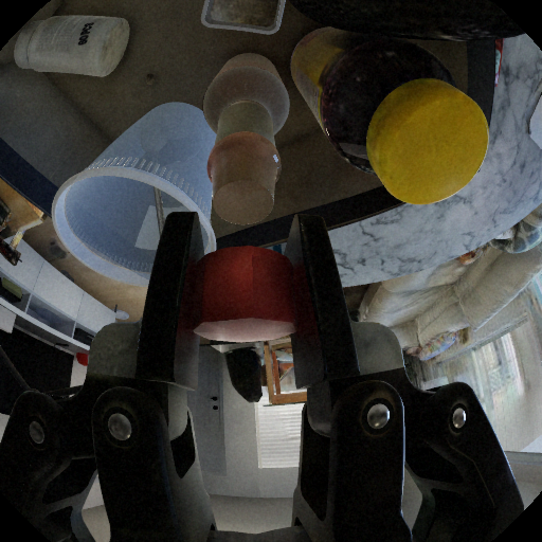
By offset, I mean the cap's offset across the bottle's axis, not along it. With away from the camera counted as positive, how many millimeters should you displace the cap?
-2 mm
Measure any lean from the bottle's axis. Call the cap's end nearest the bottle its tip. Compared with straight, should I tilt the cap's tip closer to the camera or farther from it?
Farther from the camera.
